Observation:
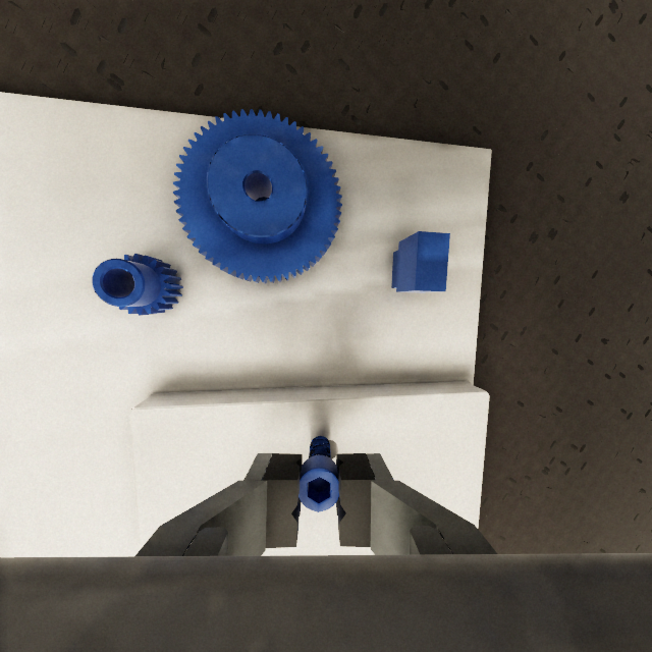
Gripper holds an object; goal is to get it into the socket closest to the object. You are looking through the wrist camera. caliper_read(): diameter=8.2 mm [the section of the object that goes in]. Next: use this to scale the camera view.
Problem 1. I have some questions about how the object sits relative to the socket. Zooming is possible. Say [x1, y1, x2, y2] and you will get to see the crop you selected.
[260, 420, 370, 530]
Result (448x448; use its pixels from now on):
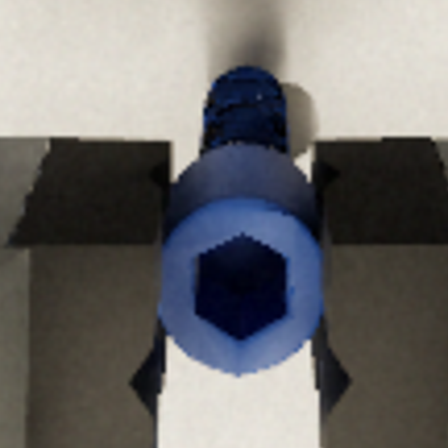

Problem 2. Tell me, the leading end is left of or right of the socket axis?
Left

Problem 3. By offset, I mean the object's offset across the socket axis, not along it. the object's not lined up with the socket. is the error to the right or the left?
to the left

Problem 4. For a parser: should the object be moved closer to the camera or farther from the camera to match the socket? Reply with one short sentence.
It should be moved farther from the camera.

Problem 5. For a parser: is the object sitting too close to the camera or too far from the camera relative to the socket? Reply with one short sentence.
It is too close to the camera.

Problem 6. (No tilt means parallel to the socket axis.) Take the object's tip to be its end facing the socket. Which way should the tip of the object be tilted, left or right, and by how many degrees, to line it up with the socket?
Left, 6 degrees

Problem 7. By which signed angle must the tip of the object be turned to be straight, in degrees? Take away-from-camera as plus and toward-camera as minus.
-9°

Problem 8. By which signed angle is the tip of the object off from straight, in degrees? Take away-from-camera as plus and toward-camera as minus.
+9°
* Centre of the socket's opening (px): (277, 124)
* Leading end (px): (245, 104)
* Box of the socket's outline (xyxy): [234, 83, 319, 165]
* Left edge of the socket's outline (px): (234, 136)
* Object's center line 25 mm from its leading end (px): (241, 257)
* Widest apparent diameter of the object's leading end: 84 px
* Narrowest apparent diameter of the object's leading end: 81 px
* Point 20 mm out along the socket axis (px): (313, 270)
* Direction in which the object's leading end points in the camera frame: [-0.01, 0.03, 1.00]
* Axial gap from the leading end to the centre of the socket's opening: 2 mm
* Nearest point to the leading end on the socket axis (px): (280, 136)
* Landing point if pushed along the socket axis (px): (243, 92)
